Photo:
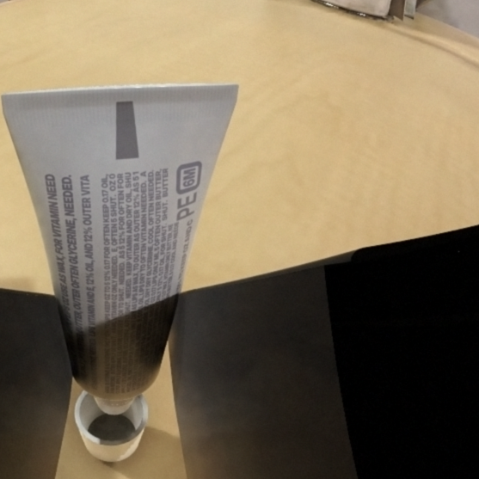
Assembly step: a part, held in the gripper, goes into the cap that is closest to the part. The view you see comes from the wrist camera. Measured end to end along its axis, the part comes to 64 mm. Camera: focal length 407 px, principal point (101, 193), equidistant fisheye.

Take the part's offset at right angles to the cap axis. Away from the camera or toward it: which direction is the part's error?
Away from the camera.
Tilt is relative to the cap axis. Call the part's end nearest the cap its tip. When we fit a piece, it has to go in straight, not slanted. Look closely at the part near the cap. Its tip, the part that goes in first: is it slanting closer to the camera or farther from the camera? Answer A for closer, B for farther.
A
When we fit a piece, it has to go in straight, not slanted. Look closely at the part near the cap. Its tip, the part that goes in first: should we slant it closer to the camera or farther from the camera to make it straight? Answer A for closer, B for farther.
B
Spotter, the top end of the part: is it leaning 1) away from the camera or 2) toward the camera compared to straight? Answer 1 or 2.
1
